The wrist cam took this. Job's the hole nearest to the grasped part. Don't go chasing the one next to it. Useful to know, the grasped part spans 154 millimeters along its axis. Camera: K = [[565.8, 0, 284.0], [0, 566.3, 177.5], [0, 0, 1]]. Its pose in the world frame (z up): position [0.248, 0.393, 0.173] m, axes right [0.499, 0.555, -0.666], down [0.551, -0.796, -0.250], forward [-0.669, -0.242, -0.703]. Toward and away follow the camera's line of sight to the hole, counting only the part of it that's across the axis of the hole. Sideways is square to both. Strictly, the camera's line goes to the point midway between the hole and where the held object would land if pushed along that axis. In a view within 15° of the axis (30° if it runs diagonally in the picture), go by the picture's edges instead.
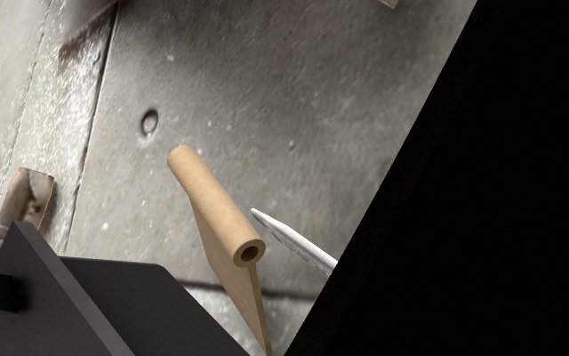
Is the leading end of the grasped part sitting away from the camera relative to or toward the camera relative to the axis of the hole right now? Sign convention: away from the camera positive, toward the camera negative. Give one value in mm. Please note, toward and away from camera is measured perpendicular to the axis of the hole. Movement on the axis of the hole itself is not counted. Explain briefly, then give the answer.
Leading end at [252, 211], hole at [249, 253]
Gap along the axis ≈ 1.5 mm
Pushed straight in, it lands at [249, 208]
Its miss has a component of 36.3 px toward the camera
Scale that way ≈ 2.07 px/mm
Offset = 36.3 / 2.07 = 17.5 mm
Answer: -17.5

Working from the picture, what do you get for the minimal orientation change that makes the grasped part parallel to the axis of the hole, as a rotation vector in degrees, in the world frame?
[0, -9, -10]

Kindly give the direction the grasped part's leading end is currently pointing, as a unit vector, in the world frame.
[-0.97, -0.17, 0.16]

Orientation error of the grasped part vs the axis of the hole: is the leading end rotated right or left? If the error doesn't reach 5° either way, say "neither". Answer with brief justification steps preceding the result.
Leading end at [252, 211]
30 mm back along its center line: [325, 263]
If it were straight, that would be at [304, 278]
The difference has a component of 25.6 px right
At about 3.77 px/mm, that's 25.6 / 3.77 = 6.8 mm
Its tail end leans asin(6.8 / 30) = 13° that way, so its leading end points left
Answer: Left

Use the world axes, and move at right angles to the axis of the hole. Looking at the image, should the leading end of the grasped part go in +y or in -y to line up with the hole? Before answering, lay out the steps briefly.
Move right ≈ -8.4 mm, along [0.00, 0.89, -0.46]
Move away from the camera ≈ 17.5 mm, along [0.00, -0.46, -0.89]
y: -8.4 × 0.89 + 17.5 × -0.46 = -15.5 mm
Answer: -y

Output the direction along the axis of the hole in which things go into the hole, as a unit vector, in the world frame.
[-1.00, 0.00, 0.00]

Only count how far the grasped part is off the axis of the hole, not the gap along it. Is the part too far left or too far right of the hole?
right

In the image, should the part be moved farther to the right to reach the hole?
No
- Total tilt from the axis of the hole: 14°
